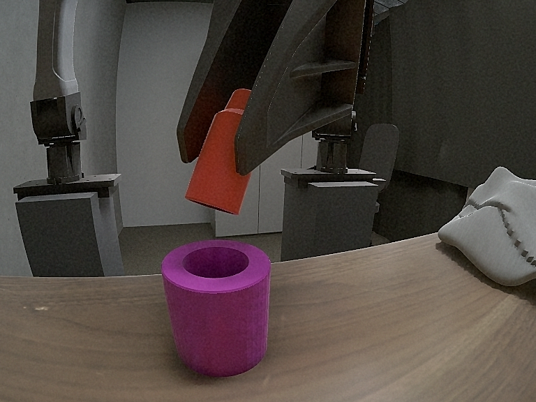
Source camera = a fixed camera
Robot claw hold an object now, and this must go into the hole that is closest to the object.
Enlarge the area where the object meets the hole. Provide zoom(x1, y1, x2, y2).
zoom(110, 120, 310, 320)
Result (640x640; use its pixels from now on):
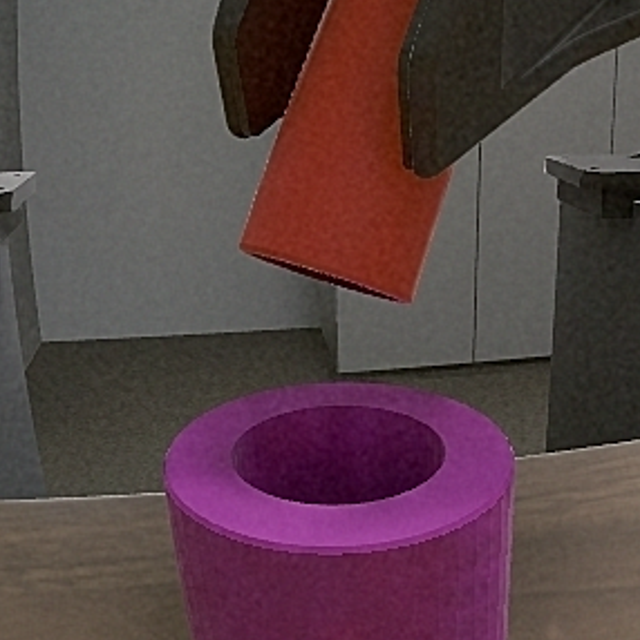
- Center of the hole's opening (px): [338, 449]
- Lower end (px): [324, 278]
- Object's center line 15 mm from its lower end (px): [371, 136]
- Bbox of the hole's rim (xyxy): [231, 405, 445, 505]
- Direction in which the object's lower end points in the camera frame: [-0.28, 0.95, -0.14]
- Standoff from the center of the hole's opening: 19.0 mm
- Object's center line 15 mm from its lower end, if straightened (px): [323, 125]
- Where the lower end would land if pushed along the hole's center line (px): [330, 450]
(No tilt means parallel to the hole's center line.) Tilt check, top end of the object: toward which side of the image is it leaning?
Right
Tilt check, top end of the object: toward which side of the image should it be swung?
Left
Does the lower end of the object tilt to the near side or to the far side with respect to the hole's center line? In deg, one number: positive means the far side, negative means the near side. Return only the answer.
-19
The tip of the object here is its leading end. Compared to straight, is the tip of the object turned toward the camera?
Yes
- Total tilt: 26 degrees
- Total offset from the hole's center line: 0.8 mm
